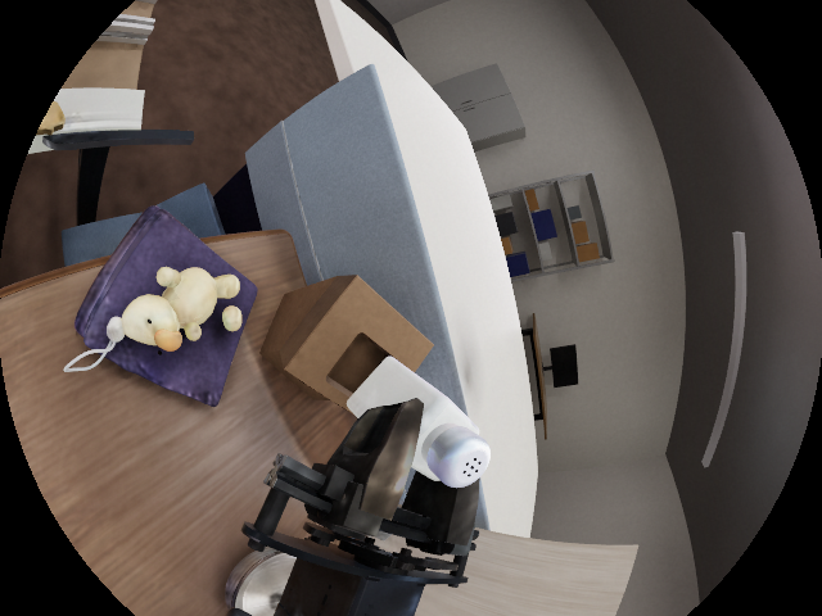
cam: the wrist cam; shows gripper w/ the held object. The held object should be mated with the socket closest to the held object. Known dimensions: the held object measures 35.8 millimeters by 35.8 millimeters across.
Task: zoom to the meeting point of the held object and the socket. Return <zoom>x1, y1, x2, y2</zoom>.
<zoom>340, 270, 610, 540</zoom>
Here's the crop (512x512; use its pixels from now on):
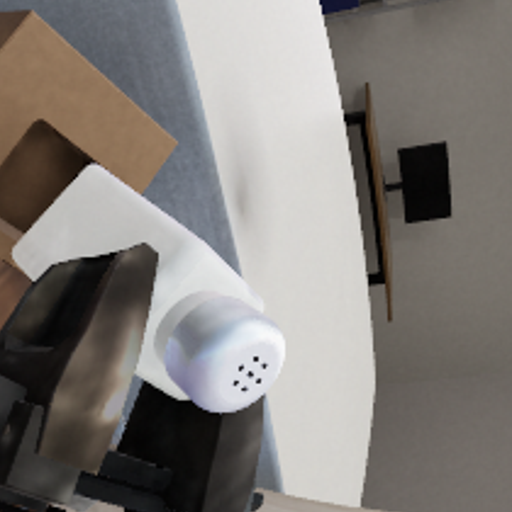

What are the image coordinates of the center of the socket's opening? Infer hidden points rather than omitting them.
(46, 193)

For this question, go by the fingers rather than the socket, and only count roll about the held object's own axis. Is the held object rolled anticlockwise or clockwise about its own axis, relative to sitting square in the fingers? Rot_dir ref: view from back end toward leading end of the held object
Clockwise

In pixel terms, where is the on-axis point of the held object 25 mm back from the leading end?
(126, 273)

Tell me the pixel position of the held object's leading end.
(89, 241)

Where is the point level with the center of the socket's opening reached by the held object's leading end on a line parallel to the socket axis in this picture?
(53, 210)

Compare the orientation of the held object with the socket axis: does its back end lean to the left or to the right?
Left

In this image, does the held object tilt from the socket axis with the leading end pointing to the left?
No

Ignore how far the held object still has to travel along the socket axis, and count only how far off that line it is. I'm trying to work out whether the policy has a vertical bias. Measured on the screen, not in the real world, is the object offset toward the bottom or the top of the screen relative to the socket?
Bottom

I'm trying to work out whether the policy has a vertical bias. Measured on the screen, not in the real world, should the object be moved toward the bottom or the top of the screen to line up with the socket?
Top

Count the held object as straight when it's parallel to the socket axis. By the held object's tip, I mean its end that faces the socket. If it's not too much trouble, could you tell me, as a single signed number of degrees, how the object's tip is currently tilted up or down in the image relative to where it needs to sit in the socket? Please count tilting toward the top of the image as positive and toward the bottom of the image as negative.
-2.2°

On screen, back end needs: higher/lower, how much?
Lower, 2.2°

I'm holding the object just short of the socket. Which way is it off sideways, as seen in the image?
Right.

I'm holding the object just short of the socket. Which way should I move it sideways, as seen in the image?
Left.

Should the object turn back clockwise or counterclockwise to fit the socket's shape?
counterclockwise

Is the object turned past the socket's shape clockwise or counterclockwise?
clockwise

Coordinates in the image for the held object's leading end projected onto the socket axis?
(81, 223)
